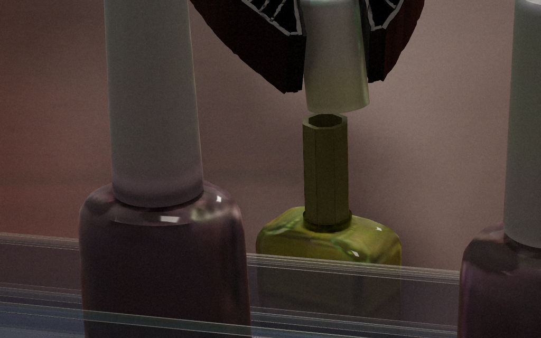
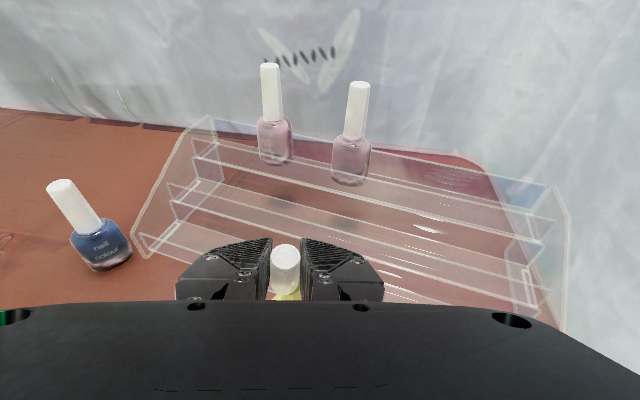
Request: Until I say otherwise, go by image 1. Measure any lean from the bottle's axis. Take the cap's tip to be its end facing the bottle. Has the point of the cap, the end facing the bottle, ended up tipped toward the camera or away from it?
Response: Toward the camera

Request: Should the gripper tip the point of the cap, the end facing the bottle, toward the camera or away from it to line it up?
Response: Away from it

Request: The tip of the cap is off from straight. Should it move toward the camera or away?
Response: away

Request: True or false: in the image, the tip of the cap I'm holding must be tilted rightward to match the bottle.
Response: False

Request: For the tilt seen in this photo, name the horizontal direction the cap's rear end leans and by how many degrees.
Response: Left, 5°

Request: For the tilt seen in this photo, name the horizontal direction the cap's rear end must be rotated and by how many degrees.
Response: Right, 5°

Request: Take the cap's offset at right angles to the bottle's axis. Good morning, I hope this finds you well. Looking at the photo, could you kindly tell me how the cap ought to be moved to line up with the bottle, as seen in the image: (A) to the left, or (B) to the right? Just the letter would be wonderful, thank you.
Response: A

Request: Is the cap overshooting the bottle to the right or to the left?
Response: right

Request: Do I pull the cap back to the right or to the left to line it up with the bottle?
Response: left
